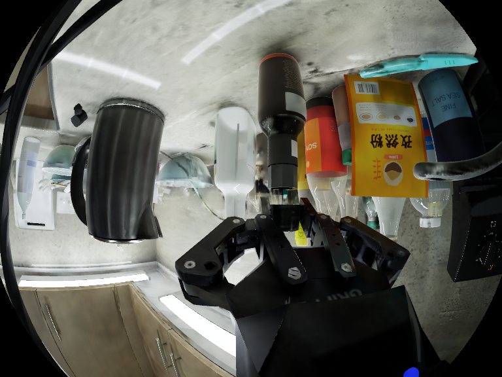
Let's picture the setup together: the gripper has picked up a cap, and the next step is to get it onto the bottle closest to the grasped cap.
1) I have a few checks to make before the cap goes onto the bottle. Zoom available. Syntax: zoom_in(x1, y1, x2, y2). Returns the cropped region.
zoom_in(230, 140, 330, 240)
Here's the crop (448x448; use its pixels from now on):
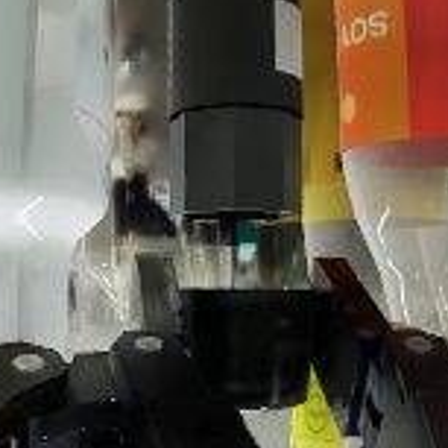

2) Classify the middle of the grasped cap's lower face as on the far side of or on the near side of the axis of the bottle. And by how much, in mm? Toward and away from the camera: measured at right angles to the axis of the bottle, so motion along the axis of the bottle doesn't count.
Hard to tell from this view: somewhere between 8.0 mm to the near side and 19.0 mm to the far side. I'd look again from closer, or from another side.

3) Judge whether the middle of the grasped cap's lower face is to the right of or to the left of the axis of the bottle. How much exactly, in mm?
Left, 0.2 mm

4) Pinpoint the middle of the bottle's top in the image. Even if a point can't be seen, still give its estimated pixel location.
[236, 216]

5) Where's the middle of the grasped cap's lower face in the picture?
[235, 287]

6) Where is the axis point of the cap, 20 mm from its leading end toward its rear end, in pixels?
[234, 381]

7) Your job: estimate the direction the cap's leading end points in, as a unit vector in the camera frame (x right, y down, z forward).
[0.01, -1.00, 0.07]

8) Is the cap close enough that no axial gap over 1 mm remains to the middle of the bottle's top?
No

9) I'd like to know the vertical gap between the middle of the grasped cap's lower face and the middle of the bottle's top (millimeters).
15.3 mm

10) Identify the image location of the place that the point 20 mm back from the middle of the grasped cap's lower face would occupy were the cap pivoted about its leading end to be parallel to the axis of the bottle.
[234, 381]

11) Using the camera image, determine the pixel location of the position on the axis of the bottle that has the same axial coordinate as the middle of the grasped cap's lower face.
[236, 287]

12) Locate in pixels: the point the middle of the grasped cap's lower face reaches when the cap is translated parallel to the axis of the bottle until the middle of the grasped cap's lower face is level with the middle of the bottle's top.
[235, 216]
